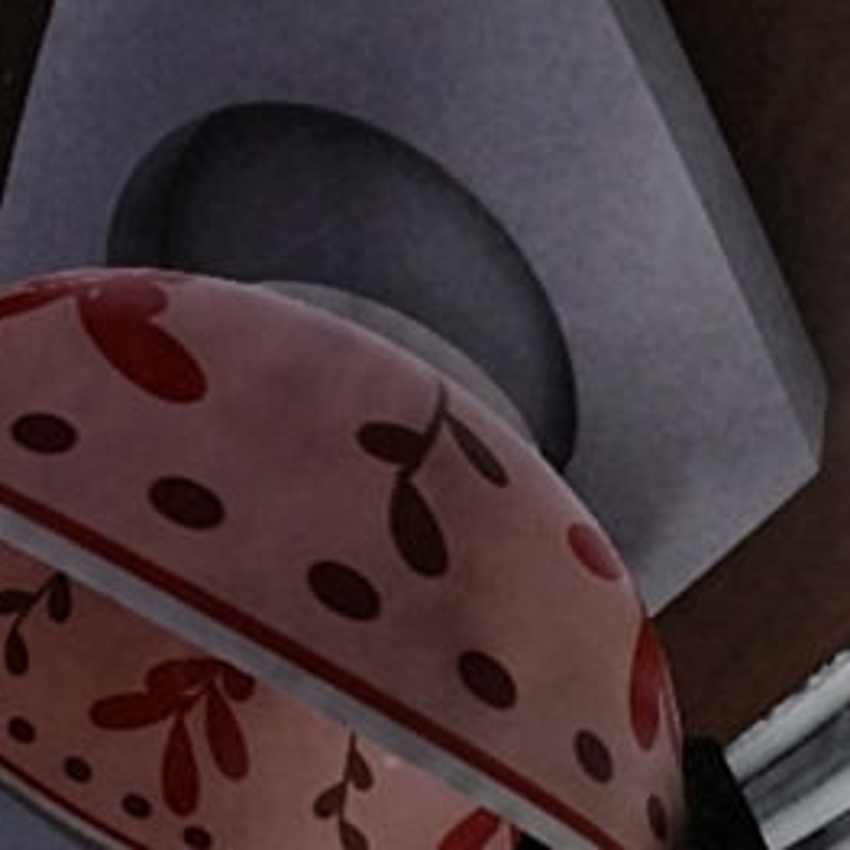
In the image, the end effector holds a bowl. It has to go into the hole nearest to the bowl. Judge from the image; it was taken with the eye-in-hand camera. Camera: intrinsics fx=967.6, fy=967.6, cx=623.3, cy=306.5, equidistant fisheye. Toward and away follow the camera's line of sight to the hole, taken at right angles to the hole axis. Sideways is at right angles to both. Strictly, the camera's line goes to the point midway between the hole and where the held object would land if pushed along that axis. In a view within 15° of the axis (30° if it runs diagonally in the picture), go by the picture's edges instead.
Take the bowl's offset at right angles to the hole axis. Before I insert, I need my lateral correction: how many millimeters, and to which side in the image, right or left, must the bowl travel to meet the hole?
11.0 mm, left

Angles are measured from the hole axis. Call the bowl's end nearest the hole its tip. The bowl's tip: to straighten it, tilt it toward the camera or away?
Away, by 8°.

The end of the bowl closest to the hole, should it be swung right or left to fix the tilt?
It should be swung right.

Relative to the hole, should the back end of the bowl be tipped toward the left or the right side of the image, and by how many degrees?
Toward the left side, 8 degrees

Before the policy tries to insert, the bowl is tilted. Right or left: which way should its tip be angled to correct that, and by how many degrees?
Right, 8 degrees
